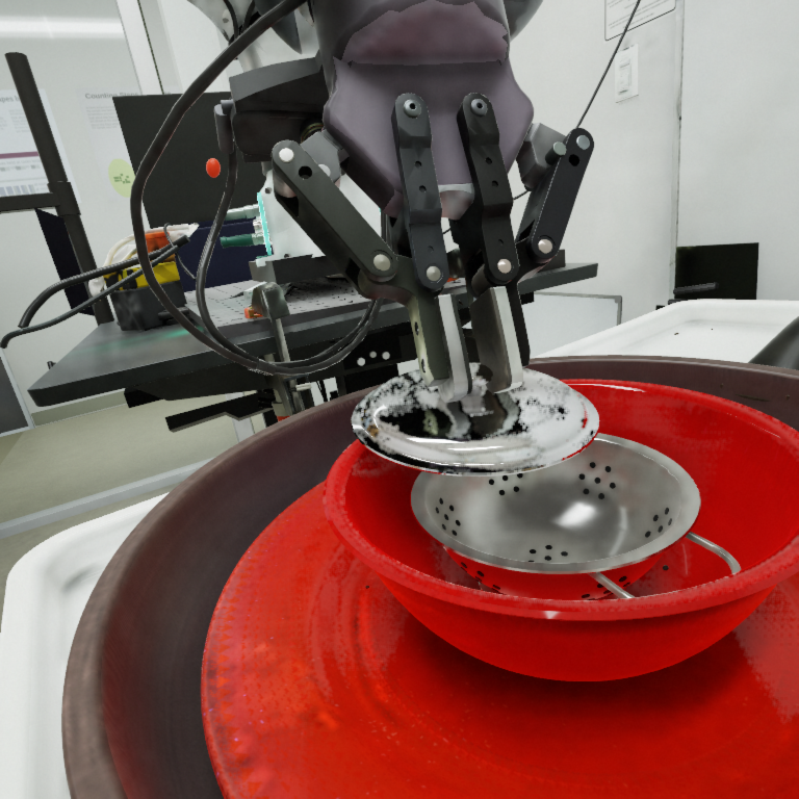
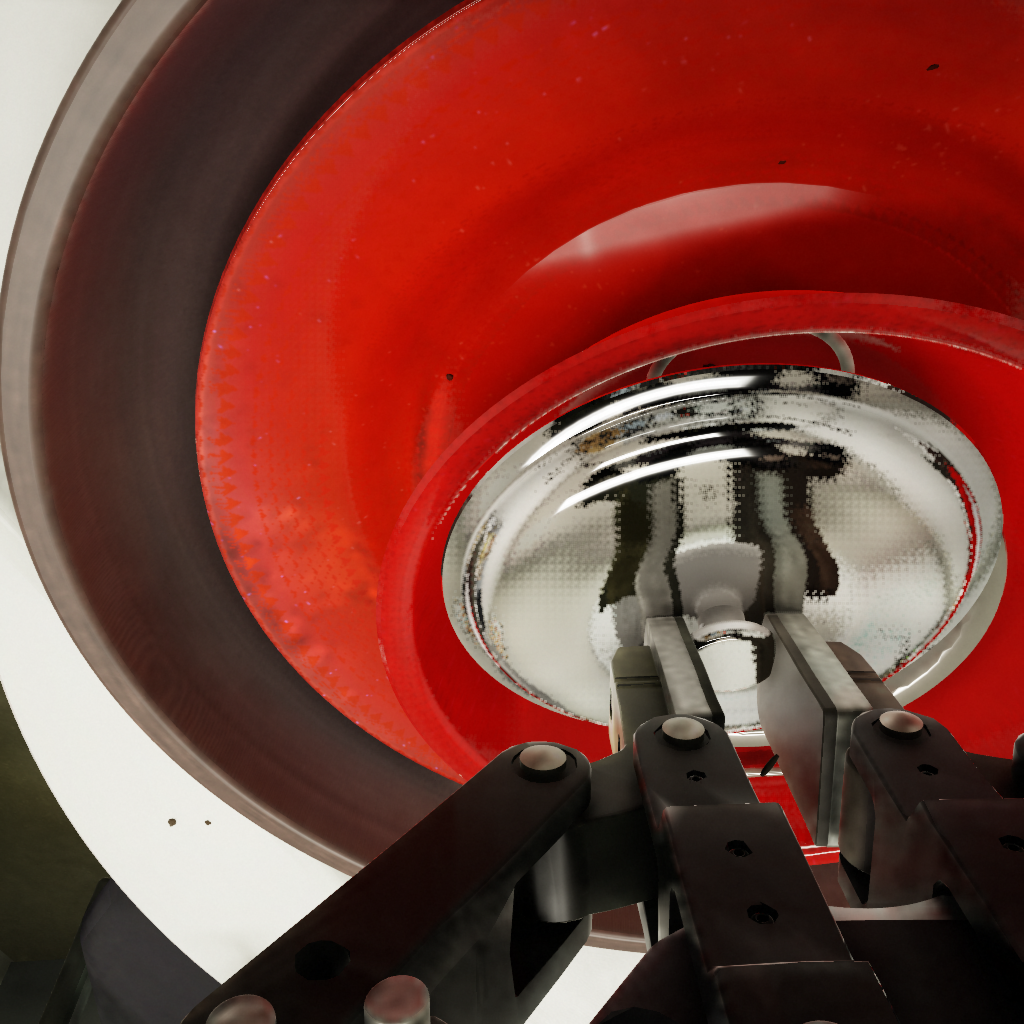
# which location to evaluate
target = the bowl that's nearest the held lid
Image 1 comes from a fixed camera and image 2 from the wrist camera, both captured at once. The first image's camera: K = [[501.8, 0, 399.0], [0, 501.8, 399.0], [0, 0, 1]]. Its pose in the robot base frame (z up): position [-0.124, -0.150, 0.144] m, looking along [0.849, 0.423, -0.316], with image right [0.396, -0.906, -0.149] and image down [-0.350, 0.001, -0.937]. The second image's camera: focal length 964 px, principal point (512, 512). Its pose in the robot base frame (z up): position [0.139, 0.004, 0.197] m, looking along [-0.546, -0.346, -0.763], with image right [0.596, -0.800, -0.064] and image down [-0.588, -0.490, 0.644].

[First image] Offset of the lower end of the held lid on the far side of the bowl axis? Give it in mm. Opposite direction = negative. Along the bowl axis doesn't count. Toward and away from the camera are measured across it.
21

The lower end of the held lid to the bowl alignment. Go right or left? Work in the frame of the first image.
right

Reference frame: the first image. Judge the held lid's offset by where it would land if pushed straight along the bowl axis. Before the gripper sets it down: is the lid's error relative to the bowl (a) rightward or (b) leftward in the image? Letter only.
b

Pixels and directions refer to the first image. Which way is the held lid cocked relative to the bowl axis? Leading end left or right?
left

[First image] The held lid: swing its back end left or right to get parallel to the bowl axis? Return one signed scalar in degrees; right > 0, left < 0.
-6

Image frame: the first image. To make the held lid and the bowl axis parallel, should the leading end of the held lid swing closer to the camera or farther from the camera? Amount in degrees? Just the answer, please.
closer, 4°
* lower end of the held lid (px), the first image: (471, 412)
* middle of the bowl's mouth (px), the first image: (545, 450)
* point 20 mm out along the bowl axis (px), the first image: (542, 398)
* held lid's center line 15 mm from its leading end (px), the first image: (471, 378)
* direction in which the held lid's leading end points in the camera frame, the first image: [0.06, 0.92, 0.39]
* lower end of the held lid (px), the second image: (713, 580)
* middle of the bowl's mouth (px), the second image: (771, 657)
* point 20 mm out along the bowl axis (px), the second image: (786, 737)
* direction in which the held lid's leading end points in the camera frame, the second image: [-0.01, -0.72, 0.70]
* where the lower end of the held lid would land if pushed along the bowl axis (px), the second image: (708, 548)
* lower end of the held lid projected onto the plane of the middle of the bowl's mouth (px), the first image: (473, 432)
